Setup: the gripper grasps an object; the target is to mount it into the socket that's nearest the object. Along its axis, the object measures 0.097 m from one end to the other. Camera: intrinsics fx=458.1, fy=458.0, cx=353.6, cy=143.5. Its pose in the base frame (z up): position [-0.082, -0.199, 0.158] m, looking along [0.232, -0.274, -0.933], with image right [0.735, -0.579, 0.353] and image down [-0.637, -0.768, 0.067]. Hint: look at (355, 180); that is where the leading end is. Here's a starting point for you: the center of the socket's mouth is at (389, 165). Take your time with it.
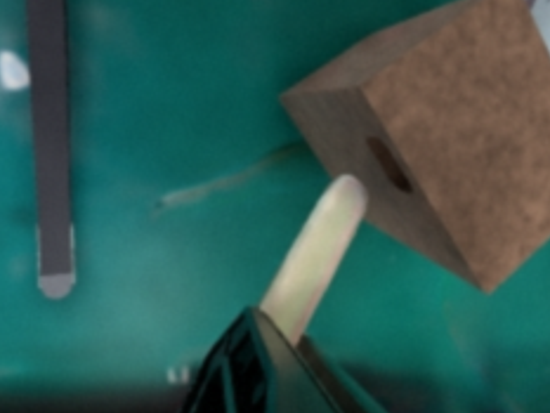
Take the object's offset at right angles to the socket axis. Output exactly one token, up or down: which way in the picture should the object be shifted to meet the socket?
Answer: down

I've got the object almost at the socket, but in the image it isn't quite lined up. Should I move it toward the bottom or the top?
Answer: bottom

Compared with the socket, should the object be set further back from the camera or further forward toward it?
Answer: Further forward

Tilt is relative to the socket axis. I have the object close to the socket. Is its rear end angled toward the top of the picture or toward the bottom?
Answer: Bottom

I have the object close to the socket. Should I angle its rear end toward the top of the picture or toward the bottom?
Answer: Top

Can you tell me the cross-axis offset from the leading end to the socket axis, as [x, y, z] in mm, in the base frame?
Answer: [0.0, -0.4, 4.1]

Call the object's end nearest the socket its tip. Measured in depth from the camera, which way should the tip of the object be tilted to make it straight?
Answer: Toward the camera

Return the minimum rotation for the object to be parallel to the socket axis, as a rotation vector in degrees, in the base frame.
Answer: [-1, -12, -19]

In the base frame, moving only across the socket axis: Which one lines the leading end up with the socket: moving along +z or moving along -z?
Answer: +z
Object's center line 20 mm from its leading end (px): (309, 262)
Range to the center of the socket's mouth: 10.0 cm
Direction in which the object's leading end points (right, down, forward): [0.47, -0.81, 0.34]
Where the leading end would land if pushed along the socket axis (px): (380, 161)
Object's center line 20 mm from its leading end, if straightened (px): (281, 237)
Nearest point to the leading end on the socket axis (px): (363, 185)
